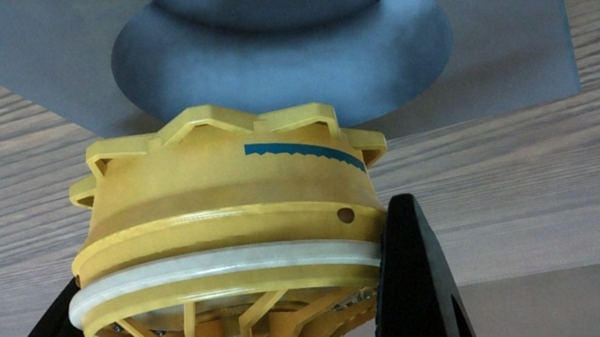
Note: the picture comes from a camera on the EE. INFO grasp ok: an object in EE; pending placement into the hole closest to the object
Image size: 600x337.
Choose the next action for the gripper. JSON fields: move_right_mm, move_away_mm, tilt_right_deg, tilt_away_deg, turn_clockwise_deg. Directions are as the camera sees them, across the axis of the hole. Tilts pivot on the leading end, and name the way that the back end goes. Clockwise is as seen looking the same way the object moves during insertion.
{"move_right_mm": 9.7, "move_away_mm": -10.2, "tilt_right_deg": -4, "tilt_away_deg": -1, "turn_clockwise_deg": 0}
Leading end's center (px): (230, 169)
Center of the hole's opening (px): (284, 69)
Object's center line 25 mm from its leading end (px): (250, 322)
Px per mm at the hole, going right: 6.3
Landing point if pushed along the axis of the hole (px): (227, 102)
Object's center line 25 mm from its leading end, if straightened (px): (239, 323)
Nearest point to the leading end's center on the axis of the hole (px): (291, 140)
